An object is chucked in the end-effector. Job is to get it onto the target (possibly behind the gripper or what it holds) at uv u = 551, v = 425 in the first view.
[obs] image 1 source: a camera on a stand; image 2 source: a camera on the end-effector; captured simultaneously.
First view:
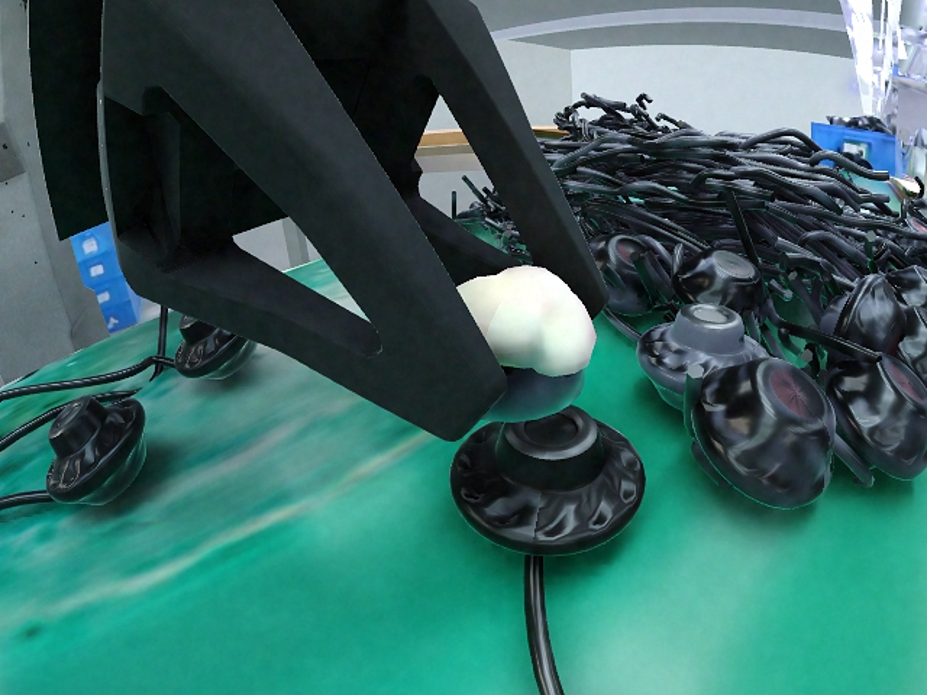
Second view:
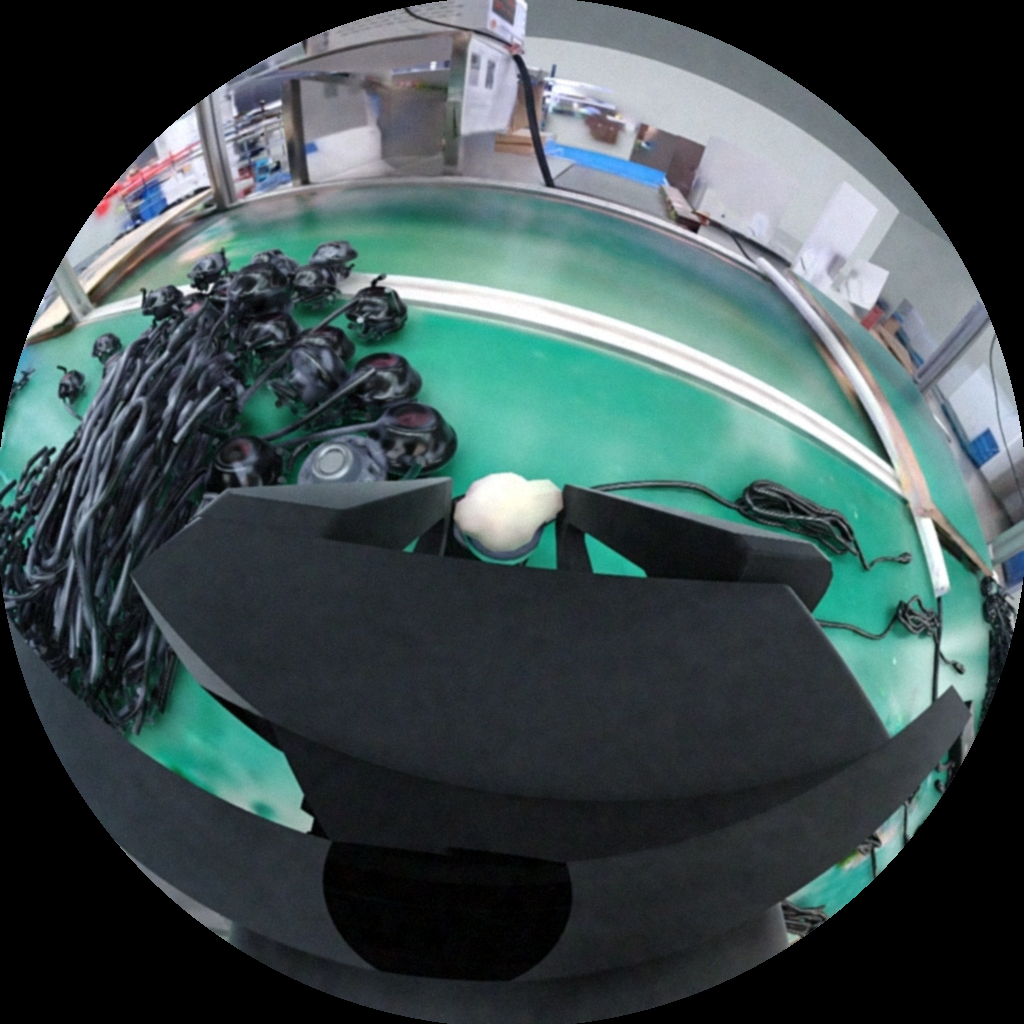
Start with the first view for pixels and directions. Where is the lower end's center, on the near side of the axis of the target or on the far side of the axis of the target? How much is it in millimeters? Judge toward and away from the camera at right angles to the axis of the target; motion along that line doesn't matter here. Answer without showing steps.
4.1 mm to the near side

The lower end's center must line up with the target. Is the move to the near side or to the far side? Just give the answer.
Far side

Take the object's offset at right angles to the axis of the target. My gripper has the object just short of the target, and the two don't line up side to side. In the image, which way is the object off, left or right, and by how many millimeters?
Left, 7.5 mm

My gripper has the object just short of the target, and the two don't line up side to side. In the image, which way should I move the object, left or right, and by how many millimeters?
Right, 7.5 mm
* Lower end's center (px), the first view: [510, 377]
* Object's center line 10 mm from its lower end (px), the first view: [508, 323]
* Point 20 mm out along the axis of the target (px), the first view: [555, 331]
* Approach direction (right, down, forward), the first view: [0.06, 0.88, 0.47]
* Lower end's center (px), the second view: [502, 526]
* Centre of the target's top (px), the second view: [479, 528]
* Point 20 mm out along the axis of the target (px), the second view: [481, 502]
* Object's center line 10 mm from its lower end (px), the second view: [505, 513]
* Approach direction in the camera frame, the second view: [-0.12, 0.43, 0.90]
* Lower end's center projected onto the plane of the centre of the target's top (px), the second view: [498, 542]
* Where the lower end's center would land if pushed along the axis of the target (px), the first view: [510, 438]

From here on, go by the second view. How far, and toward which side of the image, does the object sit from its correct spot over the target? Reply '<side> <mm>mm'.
right 7.5mm

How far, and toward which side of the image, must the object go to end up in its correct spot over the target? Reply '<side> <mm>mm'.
left 7.5mm
